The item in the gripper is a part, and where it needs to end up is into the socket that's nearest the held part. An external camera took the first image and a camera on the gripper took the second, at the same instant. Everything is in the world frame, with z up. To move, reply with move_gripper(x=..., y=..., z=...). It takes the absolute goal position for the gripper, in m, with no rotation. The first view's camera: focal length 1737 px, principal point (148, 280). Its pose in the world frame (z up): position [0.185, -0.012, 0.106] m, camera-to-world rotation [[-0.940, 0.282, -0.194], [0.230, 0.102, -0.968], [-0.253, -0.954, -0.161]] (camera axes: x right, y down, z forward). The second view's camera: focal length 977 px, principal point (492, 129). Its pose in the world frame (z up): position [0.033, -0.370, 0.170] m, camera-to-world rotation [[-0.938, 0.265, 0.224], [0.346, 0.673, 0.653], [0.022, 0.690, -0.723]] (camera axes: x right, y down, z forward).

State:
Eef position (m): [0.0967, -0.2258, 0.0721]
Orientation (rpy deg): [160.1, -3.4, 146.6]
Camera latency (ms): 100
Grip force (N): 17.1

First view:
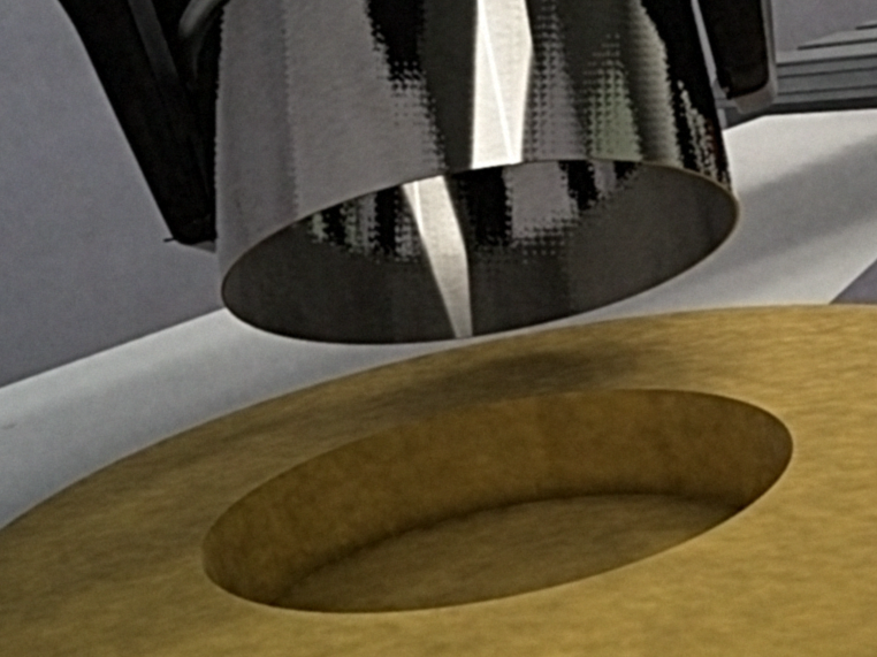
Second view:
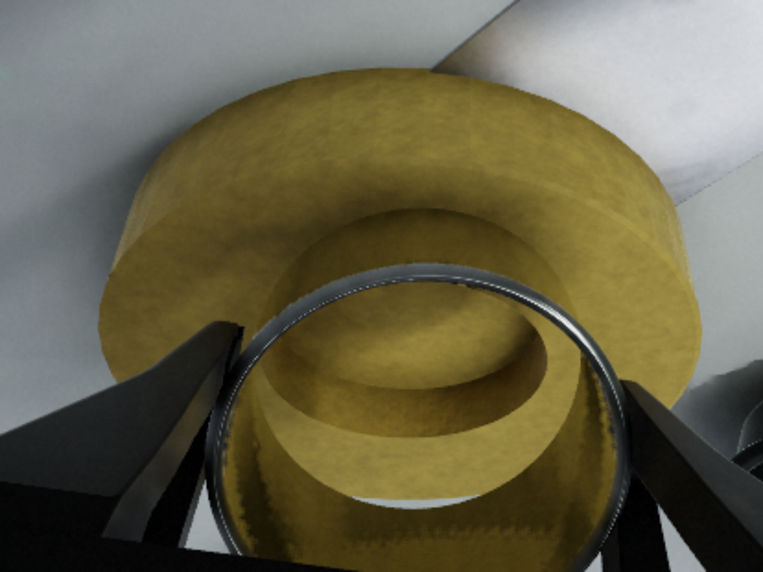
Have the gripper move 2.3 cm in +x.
move_gripper(x=0.1197, y=-0.2258, z=0.0721)
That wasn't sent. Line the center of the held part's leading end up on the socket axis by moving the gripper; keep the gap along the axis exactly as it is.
move_gripper(x=0.1123, y=-0.1994, z=0.0721)
